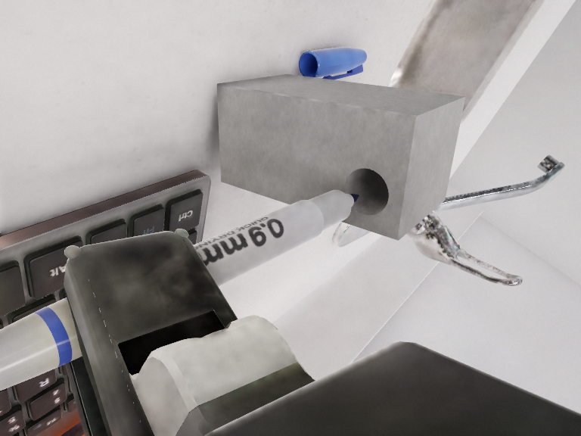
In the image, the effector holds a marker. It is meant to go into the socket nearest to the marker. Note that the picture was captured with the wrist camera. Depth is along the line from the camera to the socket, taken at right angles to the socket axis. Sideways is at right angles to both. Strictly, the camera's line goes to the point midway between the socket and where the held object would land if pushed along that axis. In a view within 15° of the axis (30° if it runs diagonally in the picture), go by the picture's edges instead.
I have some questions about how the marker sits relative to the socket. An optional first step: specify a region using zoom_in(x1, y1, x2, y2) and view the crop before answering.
zoom_in(280, 120, 430, 270)
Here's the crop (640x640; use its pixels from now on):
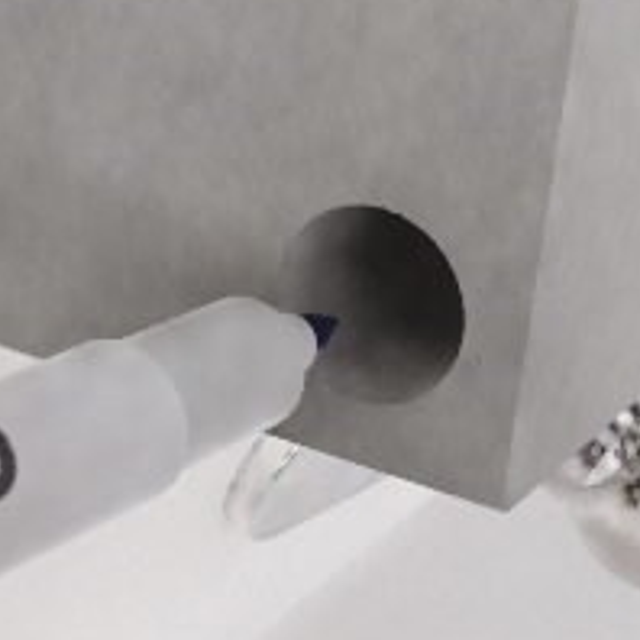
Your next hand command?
Tilt the marker's back end 3° toward the bottom of the picture, pivoting on its leading end. Then guide it straight in.
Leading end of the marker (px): (334, 321)
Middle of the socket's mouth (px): (368, 306)
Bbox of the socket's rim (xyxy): [278, 204, 464, 404]
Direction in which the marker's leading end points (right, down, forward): [0.62, -0.27, 0.74]
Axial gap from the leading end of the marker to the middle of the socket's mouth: 3 mm
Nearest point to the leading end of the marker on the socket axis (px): (352, 315)
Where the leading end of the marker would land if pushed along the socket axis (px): (350, 312)
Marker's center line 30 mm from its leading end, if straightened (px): (124, 446)
